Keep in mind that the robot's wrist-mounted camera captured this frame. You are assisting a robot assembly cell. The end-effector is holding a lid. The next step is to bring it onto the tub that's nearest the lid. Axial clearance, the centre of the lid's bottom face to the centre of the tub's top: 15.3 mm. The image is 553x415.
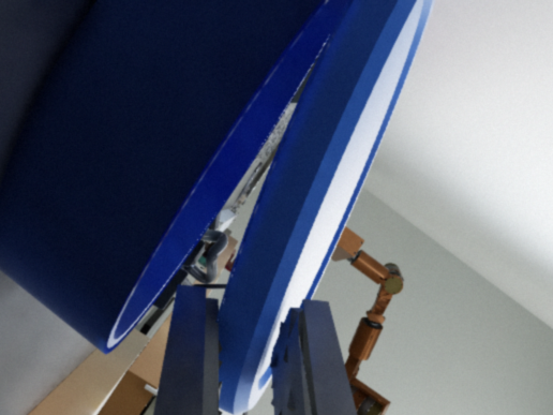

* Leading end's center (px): [307, 189]
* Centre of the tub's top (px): [232, 171]
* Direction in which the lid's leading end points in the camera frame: [-0.91, -0.41, 0.04]
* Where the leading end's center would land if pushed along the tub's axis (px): [248, 146]

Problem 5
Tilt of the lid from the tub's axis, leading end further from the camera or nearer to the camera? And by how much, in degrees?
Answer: 11 deg further

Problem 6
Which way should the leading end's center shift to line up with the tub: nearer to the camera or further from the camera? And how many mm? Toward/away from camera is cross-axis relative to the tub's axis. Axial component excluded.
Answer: Unclear from this view: somewhere between 8.0 mm nearer and 6.0 mm further. A closer look or another angle would help.

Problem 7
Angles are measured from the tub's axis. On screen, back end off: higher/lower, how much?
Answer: Higher, 12°

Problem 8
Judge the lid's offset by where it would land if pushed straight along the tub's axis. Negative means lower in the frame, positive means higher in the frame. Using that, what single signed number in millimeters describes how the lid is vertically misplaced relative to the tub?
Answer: +6.2 mm

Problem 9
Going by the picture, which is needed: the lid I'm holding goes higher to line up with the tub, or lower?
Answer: lower
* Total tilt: 16 deg
